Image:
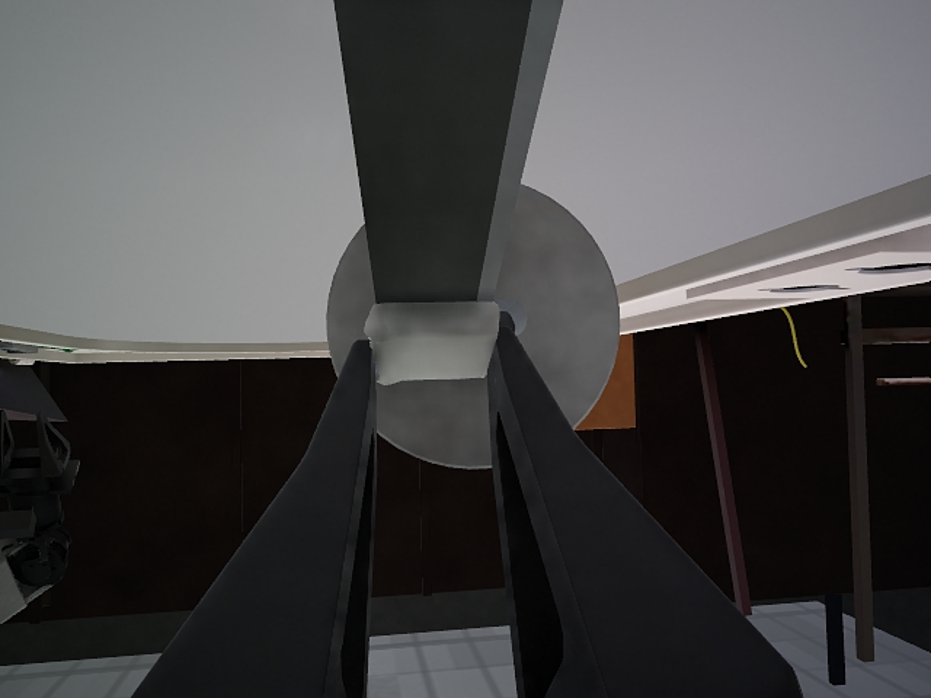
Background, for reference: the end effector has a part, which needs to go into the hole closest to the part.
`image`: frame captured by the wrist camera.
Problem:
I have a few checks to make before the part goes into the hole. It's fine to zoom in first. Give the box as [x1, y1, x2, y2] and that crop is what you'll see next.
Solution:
[150, 110, 660, 620]
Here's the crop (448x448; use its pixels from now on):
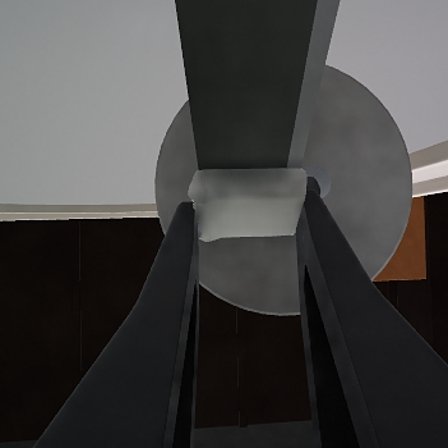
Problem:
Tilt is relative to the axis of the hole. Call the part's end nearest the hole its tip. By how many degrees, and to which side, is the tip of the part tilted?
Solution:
2° to the left
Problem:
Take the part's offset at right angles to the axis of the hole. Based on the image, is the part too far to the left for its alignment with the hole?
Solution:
Yes
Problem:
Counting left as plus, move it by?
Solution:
-9.4 mm
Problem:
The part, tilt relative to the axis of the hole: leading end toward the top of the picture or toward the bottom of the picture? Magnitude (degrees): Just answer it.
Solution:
16° down
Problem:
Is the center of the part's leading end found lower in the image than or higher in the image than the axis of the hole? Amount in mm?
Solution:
12.1 mm lower
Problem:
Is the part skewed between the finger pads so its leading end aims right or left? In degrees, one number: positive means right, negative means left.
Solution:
0
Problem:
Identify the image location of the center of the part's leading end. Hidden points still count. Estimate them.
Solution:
(248, 227)
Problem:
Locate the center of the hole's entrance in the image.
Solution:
(284, 185)
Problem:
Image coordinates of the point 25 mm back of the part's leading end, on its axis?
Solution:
(250, 187)
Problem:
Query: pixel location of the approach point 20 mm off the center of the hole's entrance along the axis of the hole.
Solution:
(287, 178)
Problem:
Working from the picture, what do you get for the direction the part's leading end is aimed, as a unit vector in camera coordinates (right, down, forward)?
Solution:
[-0.06, 0.32, 0.94]
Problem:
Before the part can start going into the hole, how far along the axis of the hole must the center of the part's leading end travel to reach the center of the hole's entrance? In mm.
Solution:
Unclear from nearly end-on: probably 17 to 36 mm. A side view would settle it.
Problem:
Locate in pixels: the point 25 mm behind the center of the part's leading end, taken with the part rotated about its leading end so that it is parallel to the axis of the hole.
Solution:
(246, 225)
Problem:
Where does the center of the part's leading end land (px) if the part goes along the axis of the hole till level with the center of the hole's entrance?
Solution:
(249, 229)
